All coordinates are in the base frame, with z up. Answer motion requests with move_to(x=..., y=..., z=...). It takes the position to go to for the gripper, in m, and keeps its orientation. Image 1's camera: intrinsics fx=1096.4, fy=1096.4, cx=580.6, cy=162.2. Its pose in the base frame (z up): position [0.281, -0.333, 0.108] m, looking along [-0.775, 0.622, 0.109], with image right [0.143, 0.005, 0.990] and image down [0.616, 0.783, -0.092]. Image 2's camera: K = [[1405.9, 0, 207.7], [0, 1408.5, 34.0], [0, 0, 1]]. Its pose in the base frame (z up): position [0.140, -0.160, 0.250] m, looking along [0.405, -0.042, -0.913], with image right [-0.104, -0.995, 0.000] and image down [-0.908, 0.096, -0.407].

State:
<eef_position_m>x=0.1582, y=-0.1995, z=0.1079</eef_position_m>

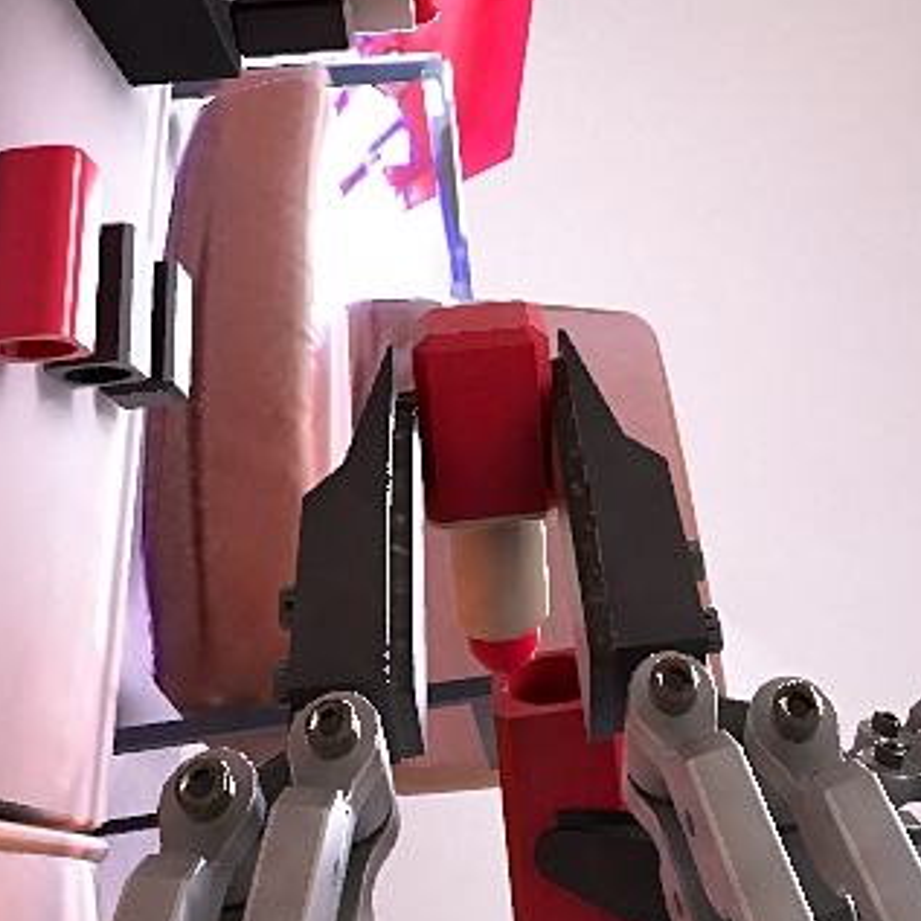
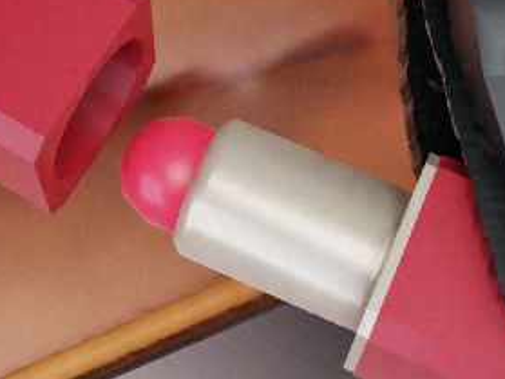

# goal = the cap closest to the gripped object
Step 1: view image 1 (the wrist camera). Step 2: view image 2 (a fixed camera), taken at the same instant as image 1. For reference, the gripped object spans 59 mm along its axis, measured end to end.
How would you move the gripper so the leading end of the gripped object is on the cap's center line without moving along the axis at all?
move_to(x=0.1585, y=-0.1997, z=0.1155)
